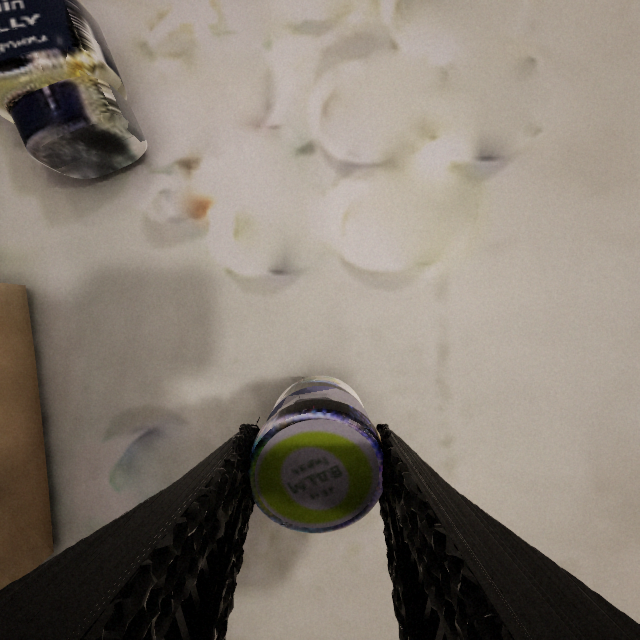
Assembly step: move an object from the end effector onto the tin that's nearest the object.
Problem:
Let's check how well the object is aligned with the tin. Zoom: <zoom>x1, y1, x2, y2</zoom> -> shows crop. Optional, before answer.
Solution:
<zoom>160, 310, 410, 560</zoom>
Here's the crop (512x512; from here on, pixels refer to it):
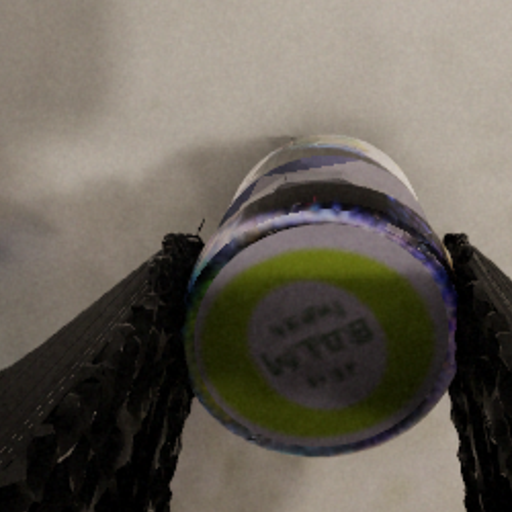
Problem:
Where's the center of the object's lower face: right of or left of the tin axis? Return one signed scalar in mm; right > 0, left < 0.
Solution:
0
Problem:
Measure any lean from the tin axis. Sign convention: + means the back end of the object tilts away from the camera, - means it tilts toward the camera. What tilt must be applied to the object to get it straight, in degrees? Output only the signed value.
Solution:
-11.0
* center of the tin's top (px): (320, 287)
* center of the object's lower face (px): (321, 307)
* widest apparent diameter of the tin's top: 220 px
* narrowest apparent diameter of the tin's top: 214 px
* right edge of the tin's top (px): (431, 290)
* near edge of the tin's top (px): (323, 177)
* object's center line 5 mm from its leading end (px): (320, 332)
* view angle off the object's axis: 38.3°
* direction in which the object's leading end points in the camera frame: [0.02, -0.21, 0.98]
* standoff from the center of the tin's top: 6 mm
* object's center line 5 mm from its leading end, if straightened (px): (320, 326)
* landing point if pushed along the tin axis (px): (321, 289)
